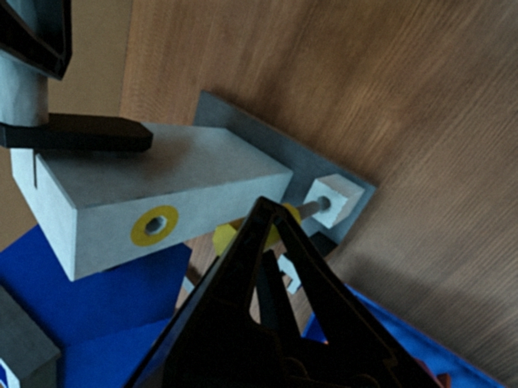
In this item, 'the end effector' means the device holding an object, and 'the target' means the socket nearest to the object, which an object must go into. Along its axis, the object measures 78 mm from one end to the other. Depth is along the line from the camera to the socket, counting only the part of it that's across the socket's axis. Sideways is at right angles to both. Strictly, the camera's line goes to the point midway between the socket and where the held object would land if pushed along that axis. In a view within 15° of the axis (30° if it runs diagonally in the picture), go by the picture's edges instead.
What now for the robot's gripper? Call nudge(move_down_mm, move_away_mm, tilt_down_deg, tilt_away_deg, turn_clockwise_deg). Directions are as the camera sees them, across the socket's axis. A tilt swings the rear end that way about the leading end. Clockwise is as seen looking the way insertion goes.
nudge(0.3, 1.7, 0, 0, 0)
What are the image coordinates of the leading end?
[317, 205]
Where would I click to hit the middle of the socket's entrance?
[322, 203]
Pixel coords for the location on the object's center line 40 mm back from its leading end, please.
[282, 221]
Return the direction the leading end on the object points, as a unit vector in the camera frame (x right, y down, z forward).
[0.61, -0.15, 0.78]
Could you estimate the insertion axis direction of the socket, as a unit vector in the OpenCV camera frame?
[0.60, -0.15, 0.78]
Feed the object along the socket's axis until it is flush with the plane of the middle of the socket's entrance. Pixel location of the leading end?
[324, 202]
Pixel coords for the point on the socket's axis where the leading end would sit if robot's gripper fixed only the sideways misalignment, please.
[315, 207]
